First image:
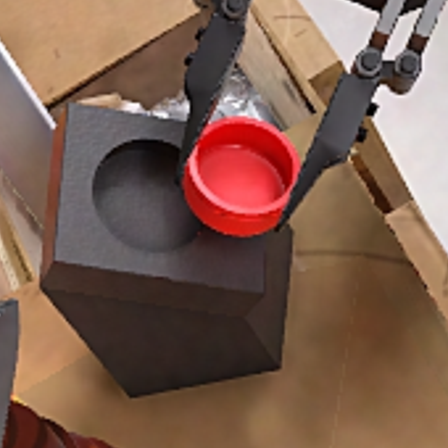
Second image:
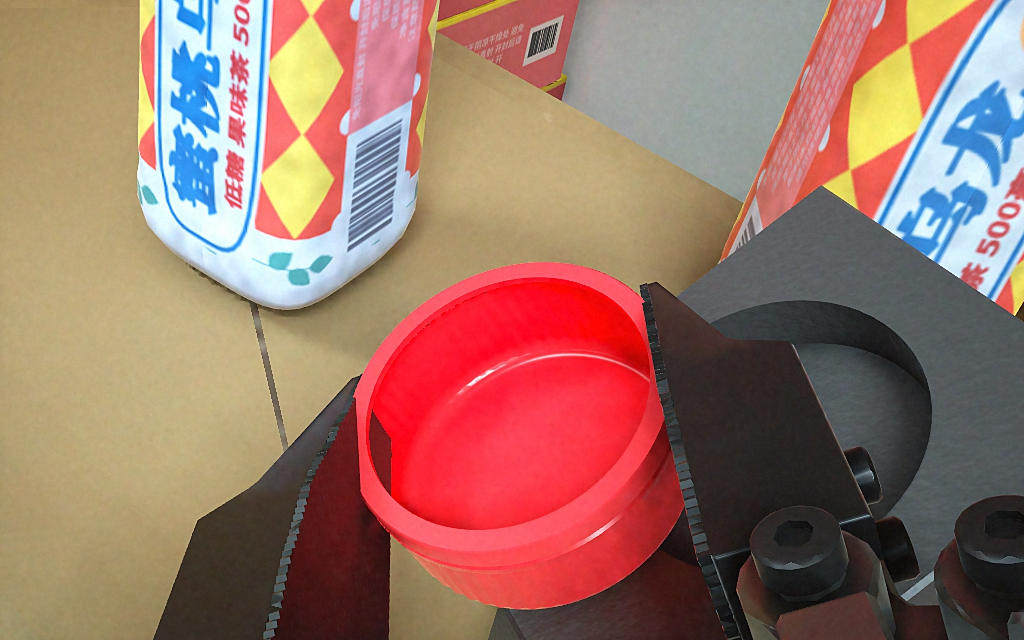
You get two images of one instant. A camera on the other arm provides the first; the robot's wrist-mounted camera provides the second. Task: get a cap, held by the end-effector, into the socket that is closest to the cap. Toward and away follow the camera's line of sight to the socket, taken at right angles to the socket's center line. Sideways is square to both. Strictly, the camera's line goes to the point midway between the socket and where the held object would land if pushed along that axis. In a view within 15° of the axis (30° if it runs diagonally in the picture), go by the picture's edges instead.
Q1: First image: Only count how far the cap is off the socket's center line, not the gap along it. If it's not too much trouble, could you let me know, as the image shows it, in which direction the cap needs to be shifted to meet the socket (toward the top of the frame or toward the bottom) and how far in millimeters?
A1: Toward the top of the frame, 3 mm

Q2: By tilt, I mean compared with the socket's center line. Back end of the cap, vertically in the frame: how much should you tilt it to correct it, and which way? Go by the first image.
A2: 8°, down

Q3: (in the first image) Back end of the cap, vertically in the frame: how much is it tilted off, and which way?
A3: 8°, up

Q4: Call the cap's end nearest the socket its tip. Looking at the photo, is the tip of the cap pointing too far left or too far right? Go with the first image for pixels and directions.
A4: It's pointing too far right.

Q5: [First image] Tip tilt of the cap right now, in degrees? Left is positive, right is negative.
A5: -5°

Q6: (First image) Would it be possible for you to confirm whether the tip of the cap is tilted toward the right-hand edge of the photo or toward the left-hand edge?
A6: It is tilted toward the right-hand edge.

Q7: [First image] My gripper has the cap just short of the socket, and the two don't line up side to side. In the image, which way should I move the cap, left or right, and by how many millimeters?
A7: Left, 26 mm
